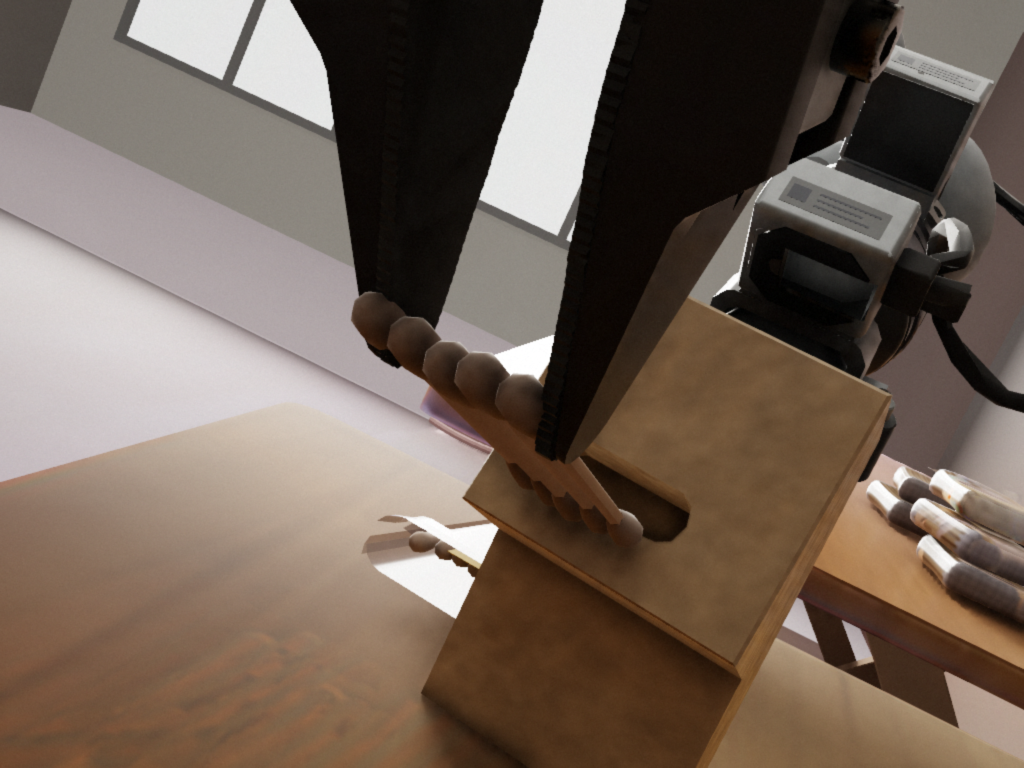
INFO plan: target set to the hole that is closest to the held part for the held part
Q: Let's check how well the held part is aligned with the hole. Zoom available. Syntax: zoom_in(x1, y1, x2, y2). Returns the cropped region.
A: zoom_in(330, 300, 740, 710)
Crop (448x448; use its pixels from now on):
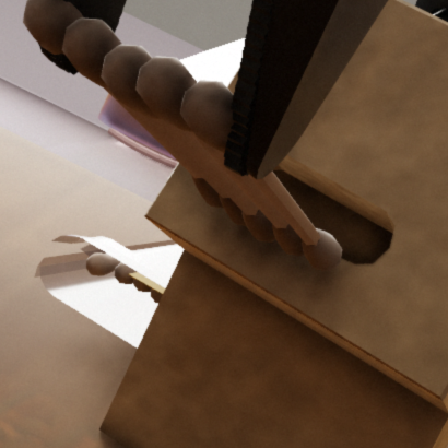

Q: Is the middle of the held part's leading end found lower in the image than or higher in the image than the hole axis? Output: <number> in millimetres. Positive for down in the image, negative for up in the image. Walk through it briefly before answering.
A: Leading end at [275, 230], hole at [306, 205]
Gap along the axis ≈ 1.0 mm
Pushed straight in, it lands at [276, 231]
Its miss has a component of 25.1 px down in the image
Scale that way ≈ 7.27 px/mm
Offset = 25.1 / 7.27 = 3.5 mm
Answer: 3.5

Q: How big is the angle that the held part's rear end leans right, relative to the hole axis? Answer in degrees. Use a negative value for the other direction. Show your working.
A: Leading end at [275, 230]
50 mm back along its center line: [179, 123]
If it were straight, that would be at [187, 118]
The difference has a component of 8.2 px left
At about 10.16 px/mm, that's 8.2 / 10.16 = 0.8 mm
Its rear end leans asin(0.8 / 50) = 1° that way, so its leading end points right
Answer: -1

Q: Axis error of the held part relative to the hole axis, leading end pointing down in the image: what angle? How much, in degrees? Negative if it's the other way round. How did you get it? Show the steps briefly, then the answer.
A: Leading end at [275, 230]
50 mm back along its center line: [179, 123]
If it were straight, that would be at [187, 118]
The difference has a component of 4.5 px down in the image
At about 9.94 px/mm, that's 4.5 / 9.94 = 0.5 mm
Its rear end leans asin(0.5 / 50) = 1° that way, so its leading end points up in the image
Answer: -1
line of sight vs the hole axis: 16°
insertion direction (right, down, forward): [0.23, 0.32, 0.92]
